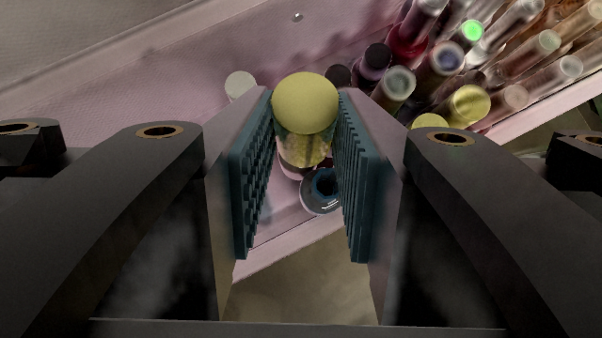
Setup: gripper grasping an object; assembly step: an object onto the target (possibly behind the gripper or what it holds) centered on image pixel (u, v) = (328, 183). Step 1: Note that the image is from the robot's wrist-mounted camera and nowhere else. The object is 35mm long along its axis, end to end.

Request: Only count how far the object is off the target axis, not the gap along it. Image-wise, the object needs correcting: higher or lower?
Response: Lower
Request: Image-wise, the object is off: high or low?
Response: High
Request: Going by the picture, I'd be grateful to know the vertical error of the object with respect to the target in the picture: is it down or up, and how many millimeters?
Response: Up, 12.1 mm
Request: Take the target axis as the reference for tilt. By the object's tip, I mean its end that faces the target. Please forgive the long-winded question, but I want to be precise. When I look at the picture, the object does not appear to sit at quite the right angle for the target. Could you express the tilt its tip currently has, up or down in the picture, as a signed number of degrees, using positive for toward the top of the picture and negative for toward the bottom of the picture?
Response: -6°
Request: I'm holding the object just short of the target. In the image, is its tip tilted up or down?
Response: Down
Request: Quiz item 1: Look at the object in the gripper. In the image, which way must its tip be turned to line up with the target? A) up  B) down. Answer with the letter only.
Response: A
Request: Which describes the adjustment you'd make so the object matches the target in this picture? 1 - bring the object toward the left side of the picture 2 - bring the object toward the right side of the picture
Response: 2
